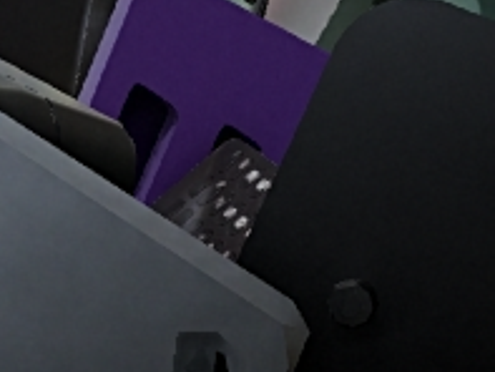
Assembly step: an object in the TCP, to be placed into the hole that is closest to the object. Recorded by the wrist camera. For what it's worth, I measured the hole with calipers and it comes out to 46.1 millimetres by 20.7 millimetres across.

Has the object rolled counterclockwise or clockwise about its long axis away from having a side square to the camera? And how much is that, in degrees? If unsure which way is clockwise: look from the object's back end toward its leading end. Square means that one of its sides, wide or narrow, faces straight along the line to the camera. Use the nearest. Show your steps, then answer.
Across its leading end, its midline runs from (157, 224) to (240, 154)
Square to the camera, that would run from (162, 229) to (236, 149)
So it's rolled about 8° clockwise
Final answer: clockwise, 8°
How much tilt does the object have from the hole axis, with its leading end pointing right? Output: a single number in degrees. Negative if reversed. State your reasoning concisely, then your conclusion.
Leading end at (199, 189)
30 mm back along its center line: (231, 218)
If it were straight, that would be at (219, 207)
The difference has a component of 11.9 px right
At about 2.86 px/mm, that's 11.9 / 2.86 = 4.2 mm
Its back end leans asin(4.2 / 30) = 8° that way, so its leading end points left
Final answer: -8
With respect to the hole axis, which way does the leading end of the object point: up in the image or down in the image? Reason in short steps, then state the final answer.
Leading end at (199, 189)
30 mm back along its center line: (231, 218)
If it were straight, that would be at (219, 207)
The difference has a component of 12.7 px down in the image
At about 2.87 px/mm, that's 12.7 / 2.87 = 4.4 mm
Its back end leans asin(4.4 / 30) = 8° that way, so its leading end points up in the image
Final answer: up
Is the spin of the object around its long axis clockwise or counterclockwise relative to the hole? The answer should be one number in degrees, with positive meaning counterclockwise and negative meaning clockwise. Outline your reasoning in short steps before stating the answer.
Across its leading end, its midline runs from (157, 224) to (240, 154)
Matched to the hole, that would run from (176, 237) to (223, 139)
So it's rolled about 28° clockwise
Final answer: -28
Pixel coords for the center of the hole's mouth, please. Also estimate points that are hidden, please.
(222, 188)
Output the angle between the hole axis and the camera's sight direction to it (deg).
19°
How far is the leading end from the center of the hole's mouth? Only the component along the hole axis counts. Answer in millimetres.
Unclear at this size: probably 0 to 11 mm. A closer look would help.
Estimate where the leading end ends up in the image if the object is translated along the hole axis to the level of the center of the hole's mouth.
(196, 186)
